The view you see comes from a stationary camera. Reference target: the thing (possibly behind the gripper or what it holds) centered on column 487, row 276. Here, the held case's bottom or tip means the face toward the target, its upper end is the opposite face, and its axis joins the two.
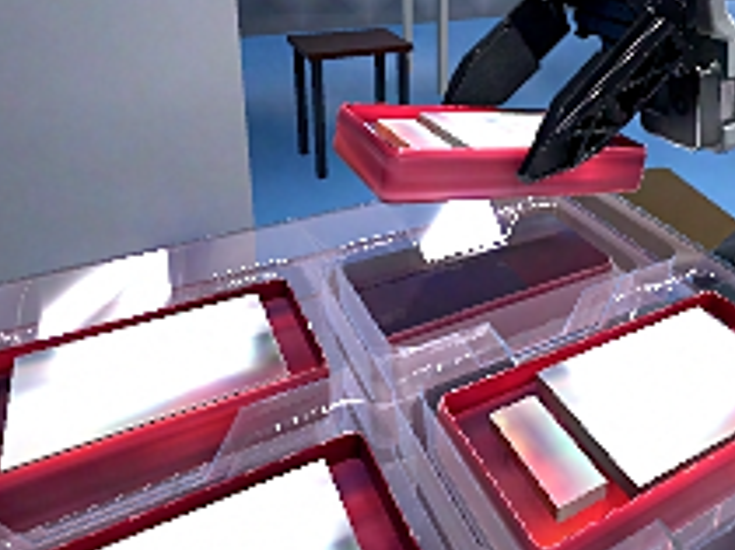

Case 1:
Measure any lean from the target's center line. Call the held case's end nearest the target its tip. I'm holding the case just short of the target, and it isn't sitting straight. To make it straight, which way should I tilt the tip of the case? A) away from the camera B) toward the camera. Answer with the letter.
A
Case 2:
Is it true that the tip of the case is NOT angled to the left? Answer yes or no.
no
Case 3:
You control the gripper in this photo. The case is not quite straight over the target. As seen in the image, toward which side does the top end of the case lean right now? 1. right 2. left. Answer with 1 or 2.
1
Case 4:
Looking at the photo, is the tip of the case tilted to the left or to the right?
To the left.
